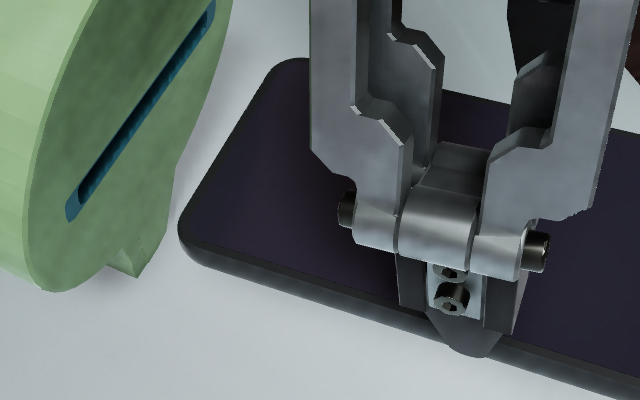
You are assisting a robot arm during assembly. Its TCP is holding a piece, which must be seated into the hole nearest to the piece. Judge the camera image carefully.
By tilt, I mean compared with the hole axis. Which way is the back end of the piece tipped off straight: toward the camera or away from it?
The back end is tipped toward the camera.

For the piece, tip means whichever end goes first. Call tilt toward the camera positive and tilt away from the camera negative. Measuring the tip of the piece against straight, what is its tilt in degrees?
-12°

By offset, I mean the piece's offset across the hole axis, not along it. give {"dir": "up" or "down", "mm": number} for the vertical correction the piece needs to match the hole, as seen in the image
{"dir": "up", "mm": 2}

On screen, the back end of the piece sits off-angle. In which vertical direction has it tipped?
Up

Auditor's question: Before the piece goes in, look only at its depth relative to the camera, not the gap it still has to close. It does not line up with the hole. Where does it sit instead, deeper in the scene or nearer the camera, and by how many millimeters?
Nearer the camera, 2 mm

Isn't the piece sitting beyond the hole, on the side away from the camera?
No

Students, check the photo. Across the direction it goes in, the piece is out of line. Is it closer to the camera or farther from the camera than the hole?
Closer
